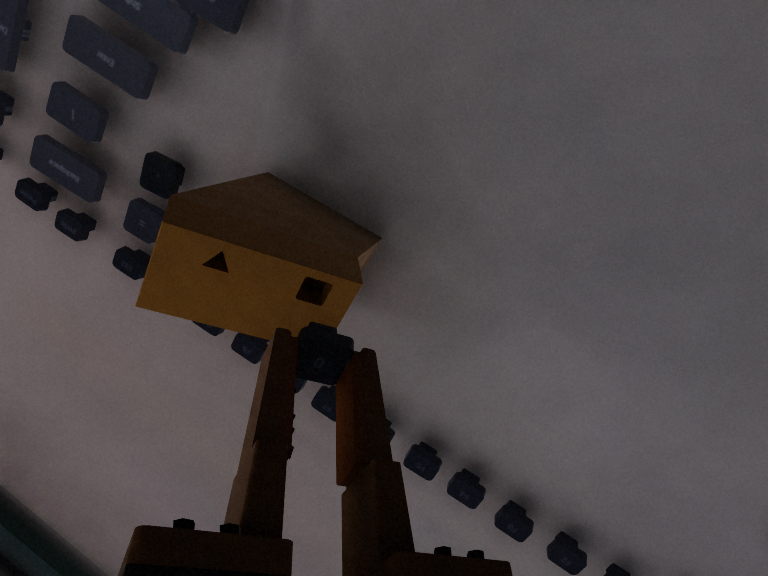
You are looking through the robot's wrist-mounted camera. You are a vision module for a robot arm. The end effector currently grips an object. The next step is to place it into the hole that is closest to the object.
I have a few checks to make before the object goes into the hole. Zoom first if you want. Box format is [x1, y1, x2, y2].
[240, 240, 380, 380]
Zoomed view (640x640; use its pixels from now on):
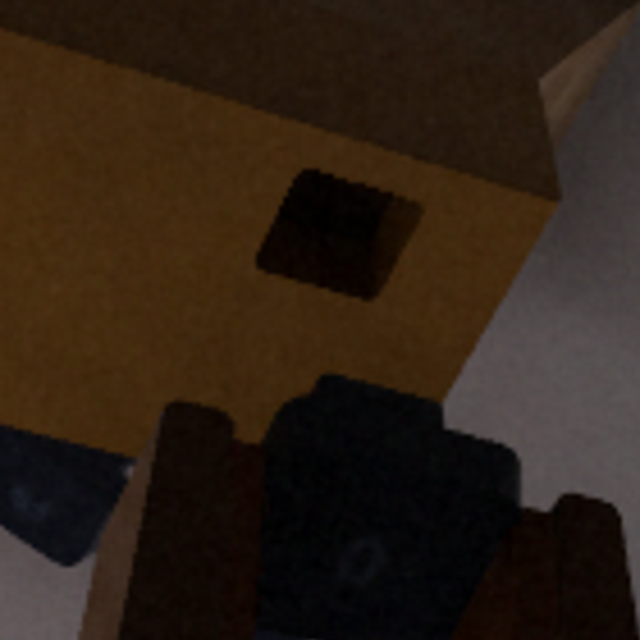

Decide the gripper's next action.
Swing the object's back end 2 degrees further from the camera, pivoting on its leading end. Shift the object 0.001 m nearer to the camera. Then slide it straight in.

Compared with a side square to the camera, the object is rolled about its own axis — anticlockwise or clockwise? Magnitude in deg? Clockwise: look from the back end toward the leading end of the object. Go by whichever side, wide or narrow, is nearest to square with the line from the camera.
25 degrees clockwise

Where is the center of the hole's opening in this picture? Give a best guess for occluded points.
(339, 236)

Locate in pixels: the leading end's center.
(359, 436)

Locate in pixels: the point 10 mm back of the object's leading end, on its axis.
(367, 541)

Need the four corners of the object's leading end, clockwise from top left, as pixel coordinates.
(321, 369), (447, 404), (396, 499), (272, 468)

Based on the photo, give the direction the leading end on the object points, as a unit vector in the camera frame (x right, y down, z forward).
[-0.14, -0.58, 0.80]

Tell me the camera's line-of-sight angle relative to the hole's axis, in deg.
38

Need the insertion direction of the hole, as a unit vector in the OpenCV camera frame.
[-0.15, -0.61, 0.78]

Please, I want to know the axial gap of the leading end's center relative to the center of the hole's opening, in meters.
0.020

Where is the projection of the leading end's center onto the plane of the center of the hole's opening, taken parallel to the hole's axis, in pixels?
(343, 241)

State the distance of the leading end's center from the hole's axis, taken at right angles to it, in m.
0.001
